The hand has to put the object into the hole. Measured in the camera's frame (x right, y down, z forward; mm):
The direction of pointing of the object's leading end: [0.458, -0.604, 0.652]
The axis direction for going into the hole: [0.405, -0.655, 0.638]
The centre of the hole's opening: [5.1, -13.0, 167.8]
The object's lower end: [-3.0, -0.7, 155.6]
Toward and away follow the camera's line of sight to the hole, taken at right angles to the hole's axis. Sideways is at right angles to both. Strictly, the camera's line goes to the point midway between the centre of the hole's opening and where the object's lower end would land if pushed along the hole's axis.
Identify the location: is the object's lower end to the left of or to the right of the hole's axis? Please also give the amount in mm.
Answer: Left, 0.4 mm

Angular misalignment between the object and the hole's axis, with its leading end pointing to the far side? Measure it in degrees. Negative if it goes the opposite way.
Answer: 1

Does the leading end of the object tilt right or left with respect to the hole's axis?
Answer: Right
